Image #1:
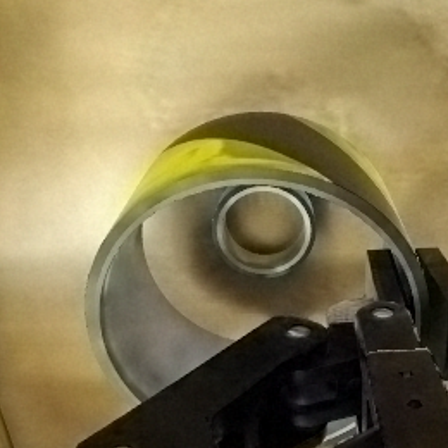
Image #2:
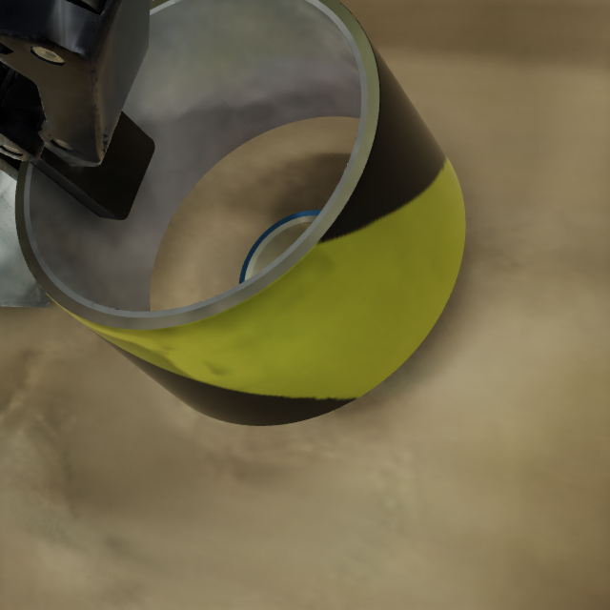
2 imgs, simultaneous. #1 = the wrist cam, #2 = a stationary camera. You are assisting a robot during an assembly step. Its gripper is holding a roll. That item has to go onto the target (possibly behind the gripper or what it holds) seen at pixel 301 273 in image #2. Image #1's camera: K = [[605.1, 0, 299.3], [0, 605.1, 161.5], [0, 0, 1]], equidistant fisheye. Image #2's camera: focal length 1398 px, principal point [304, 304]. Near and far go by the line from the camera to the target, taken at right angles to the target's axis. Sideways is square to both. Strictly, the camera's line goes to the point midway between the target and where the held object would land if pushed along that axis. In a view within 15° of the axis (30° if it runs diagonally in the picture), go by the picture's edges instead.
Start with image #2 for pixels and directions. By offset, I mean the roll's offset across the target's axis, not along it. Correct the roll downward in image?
Yes
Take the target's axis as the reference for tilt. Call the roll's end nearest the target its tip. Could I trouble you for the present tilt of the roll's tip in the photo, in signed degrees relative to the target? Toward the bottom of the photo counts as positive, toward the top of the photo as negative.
+3°
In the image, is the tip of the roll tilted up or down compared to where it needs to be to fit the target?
down
